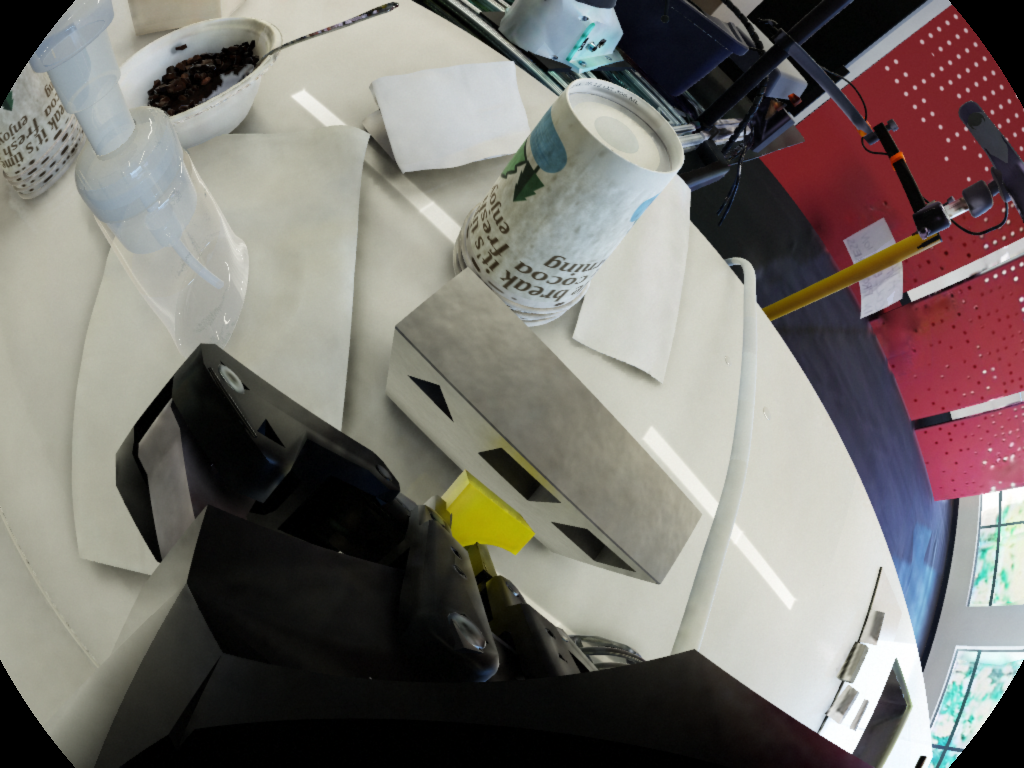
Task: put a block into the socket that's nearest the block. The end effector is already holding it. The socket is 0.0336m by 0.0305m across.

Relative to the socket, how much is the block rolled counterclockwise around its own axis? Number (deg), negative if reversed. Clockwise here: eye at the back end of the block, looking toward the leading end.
+1

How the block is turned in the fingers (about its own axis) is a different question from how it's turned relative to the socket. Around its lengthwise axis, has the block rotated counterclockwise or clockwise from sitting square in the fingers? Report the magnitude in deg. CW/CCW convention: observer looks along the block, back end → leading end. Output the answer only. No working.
counterclockwise, 1°

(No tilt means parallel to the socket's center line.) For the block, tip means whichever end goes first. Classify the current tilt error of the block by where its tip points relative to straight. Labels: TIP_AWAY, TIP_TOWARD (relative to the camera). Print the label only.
TIP_TOWARD

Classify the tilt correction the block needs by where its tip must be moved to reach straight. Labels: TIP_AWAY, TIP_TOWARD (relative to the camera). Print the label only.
TIP_AWAY

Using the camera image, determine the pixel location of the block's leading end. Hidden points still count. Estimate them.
(498, 498)

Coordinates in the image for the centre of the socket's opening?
(516, 476)

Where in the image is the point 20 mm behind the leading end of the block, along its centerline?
(463, 537)

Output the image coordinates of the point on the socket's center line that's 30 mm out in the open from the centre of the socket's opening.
(465, 535)

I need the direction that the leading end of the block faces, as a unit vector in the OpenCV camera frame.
[0.65, -0.75, 0.14]

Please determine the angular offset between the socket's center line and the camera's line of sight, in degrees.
76°

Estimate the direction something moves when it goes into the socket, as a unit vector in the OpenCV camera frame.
[0.63, -0.66, 0.40]

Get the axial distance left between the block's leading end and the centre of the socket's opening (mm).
11.4 mm

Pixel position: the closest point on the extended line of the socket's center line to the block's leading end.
(497, 498)

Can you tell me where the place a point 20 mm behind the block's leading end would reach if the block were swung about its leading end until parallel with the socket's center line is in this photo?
(462, 538)

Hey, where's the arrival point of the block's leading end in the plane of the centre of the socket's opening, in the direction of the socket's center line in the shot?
(517, 476)
